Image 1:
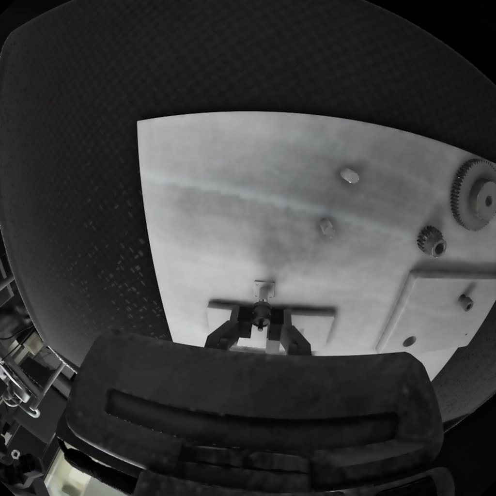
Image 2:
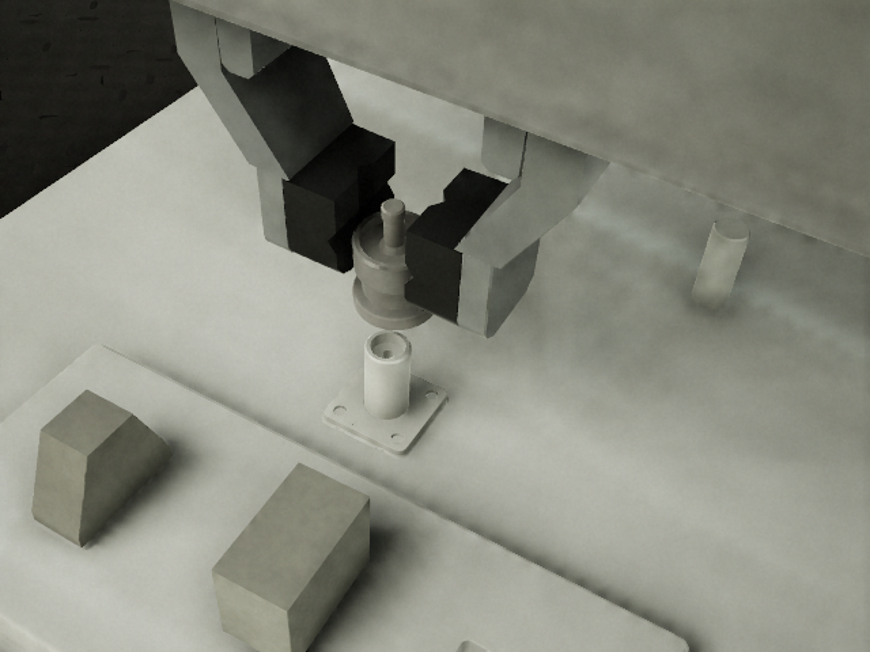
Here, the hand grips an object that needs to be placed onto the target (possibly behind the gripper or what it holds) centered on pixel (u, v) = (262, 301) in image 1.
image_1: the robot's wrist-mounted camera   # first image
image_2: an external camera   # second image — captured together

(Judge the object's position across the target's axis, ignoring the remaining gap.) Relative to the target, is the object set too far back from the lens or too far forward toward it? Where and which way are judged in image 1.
Too far forward toward the lens, 2.3 mm.
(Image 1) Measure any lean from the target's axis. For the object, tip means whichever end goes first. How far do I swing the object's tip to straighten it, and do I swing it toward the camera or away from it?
7.1°, away from the camera
